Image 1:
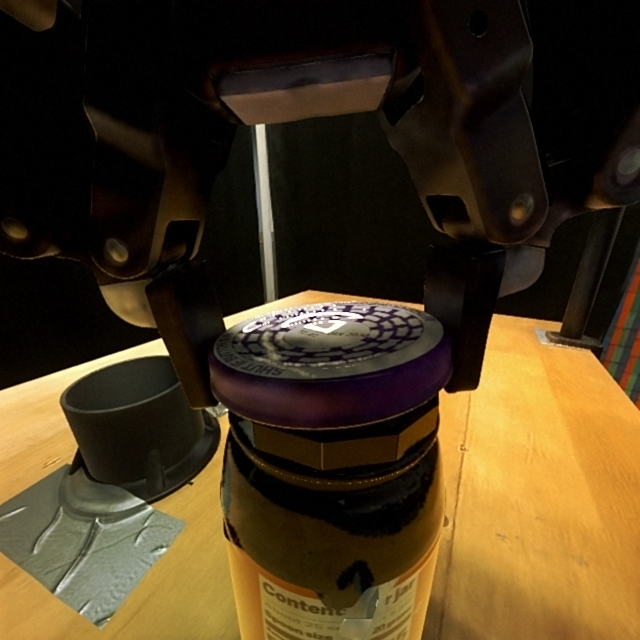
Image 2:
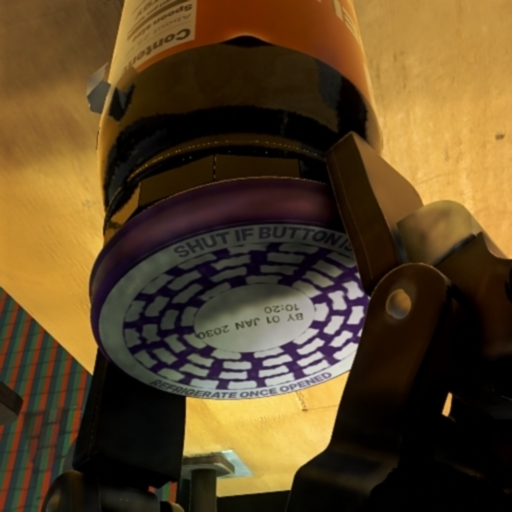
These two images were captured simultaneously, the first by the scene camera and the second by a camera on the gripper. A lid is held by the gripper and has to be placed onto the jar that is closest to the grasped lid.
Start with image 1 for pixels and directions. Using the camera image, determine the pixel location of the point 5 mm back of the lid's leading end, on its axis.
(327,339)
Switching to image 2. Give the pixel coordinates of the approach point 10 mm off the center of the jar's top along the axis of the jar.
(243,318)
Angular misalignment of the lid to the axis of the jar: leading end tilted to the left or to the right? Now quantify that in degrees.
left, 5°
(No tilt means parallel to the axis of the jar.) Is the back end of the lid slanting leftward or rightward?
It slants rightward.
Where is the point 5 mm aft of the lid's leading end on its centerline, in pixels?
(253,311)
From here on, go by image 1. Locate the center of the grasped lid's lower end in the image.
(328,355)
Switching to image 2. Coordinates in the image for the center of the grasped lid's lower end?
(250,291)
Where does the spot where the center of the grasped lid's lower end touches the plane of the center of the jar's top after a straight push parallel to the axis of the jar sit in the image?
(250,279)
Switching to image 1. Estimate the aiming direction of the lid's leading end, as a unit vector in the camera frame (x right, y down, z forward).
[0.09, 0.96, 0.28]
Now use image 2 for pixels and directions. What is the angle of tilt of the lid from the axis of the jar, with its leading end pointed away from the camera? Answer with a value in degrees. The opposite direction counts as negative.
+2
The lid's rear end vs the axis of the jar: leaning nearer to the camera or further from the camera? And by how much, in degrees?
nearer, 2°
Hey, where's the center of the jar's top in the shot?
(242,279)
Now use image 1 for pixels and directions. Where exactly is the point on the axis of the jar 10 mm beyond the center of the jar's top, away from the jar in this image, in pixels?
(333,336)
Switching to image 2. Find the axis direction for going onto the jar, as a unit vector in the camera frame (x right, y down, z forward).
[-0.02, -0.79, 0.62]
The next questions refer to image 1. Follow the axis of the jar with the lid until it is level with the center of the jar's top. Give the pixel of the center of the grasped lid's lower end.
(328,365)
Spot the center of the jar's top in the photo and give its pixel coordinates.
(332,367)
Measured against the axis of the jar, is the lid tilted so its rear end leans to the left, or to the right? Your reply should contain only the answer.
left
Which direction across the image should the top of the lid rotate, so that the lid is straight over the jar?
Right
